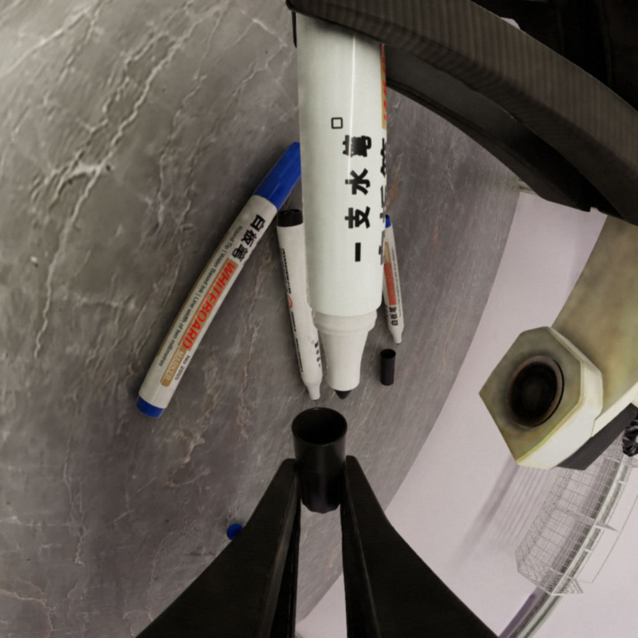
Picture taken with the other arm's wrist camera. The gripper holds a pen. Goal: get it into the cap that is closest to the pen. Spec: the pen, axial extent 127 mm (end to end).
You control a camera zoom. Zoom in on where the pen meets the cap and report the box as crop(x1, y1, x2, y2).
crop(250, 270, 500, 520)
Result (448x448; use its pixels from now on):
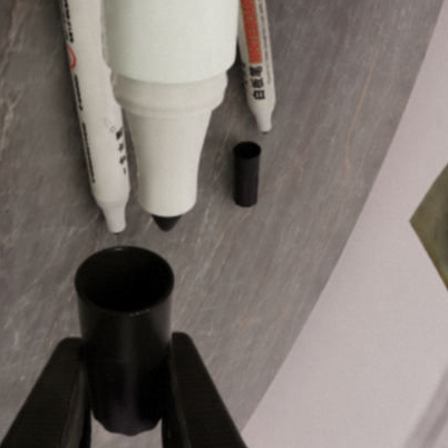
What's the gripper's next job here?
Shift the pen 5.6 mm to the left and 3.1 mm away from the viewer. Then push it straight in.
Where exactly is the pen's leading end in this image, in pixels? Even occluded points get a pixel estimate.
(166, 229)
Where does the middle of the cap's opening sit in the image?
(124, 278)
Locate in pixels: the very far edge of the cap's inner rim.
(125, 249)
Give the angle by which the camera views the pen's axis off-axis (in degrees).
48
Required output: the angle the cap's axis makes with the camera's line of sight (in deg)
45
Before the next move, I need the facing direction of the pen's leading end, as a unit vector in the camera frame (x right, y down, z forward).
[0.03, 0.89, 0.46]
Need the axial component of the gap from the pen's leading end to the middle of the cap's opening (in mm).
11.5
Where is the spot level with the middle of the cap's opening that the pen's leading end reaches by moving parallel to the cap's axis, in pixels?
(164, 293)
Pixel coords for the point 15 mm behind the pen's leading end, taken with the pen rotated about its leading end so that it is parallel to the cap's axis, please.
(168, 125)
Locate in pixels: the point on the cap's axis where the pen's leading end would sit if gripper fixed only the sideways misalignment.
(122, 214)
